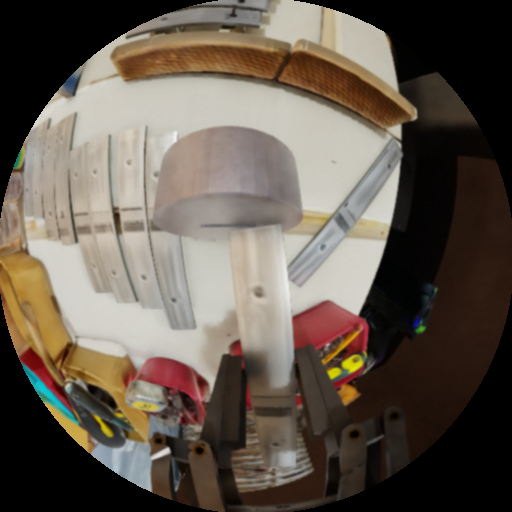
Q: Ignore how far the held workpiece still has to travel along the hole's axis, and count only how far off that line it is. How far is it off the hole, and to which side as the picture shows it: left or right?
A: 16.1 mm to the right
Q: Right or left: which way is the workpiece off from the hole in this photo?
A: It's off to the right.
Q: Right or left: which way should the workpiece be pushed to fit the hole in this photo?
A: It should be pushed to the left.
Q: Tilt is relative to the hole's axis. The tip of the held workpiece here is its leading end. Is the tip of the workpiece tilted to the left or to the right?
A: The tip is tilted to the left.
